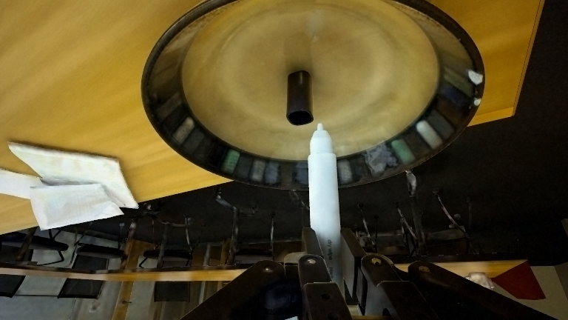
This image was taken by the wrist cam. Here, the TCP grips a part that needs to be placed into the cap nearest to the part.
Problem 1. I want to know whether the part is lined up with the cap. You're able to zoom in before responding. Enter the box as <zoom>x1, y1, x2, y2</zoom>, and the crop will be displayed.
<zoom>260, 80, 360, 180</zoom>
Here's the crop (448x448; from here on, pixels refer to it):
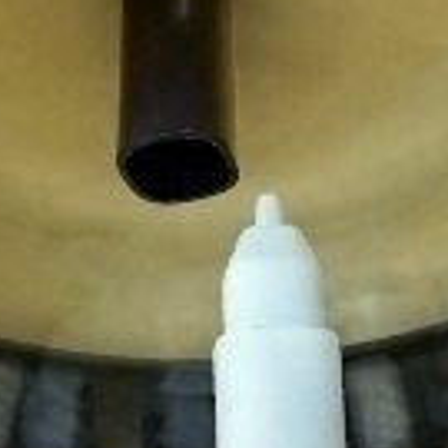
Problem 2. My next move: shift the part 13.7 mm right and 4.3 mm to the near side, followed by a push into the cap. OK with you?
No. That move goes the wrong way. Swing the part's back end 7° to the near side, pivoting on its leading end. Shift the part 13.7 mm left and 4.3 mm to the near side. Then push it straight in.
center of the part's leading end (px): [267, 195]
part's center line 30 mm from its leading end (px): [277, 378]
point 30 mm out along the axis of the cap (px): [179, 342]
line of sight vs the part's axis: 63°
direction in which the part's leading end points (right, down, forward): [0.00, -0.94, 0.34]
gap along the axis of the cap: 2.5 mm
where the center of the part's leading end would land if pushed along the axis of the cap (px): [267, 182]
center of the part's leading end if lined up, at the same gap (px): [177, 182]
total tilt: 7°
